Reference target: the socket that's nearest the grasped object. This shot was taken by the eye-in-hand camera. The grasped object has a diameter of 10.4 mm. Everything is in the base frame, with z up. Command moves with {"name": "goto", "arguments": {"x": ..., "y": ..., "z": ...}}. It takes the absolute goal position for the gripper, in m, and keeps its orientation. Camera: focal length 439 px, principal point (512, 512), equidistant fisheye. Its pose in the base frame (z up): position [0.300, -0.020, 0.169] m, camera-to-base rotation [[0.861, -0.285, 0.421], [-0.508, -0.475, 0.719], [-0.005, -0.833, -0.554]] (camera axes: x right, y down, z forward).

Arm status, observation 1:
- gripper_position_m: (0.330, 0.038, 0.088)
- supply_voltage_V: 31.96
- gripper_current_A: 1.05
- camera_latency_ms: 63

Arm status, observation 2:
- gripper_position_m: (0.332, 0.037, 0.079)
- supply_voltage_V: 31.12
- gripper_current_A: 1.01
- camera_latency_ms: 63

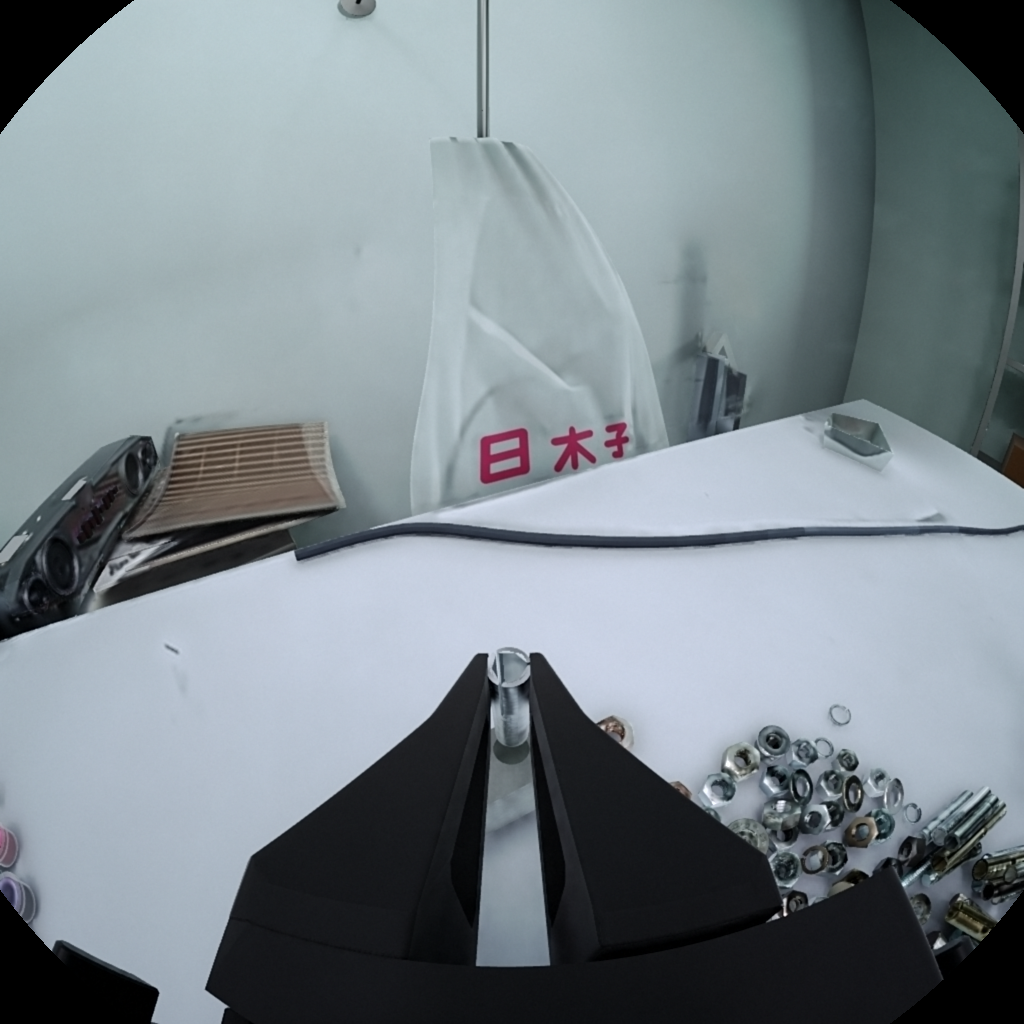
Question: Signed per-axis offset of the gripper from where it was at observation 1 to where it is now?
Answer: (0.002, -0.001, -0.009)
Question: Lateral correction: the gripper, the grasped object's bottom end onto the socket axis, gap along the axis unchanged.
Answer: {"name": "goto", "arguments": {"x": 0.330, "y": 0.035, "z": 0.079}}
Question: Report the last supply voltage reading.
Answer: 31.12 V
